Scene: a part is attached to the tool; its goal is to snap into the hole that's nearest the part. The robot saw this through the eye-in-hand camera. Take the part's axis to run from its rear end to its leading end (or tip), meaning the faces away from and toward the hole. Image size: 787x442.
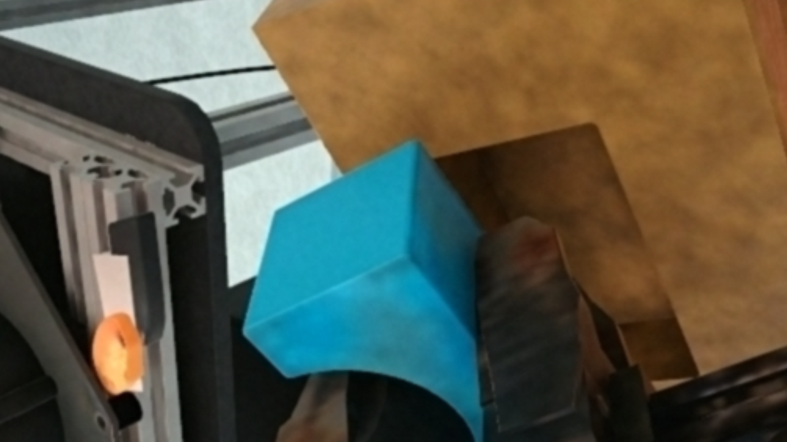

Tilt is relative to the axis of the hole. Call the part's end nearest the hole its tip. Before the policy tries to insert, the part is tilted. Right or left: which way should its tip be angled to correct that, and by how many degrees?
Right, 12 degrees
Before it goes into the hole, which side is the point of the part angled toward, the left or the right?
It's angled toward the left.
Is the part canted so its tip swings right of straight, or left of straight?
Left
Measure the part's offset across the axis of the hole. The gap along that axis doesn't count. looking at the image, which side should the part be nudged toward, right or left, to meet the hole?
right
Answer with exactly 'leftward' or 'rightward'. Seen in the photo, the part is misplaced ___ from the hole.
leftward
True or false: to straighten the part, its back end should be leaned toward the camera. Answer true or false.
false
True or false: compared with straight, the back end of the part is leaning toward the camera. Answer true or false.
true
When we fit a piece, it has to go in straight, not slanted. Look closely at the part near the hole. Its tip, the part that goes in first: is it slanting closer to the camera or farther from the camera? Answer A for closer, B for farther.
B
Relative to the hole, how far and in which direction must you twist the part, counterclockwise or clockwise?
Twist it 6° clockwise.
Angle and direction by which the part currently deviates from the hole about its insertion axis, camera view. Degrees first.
6° counterclockwise
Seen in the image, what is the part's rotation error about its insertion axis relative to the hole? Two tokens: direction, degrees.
anticlockwise 6
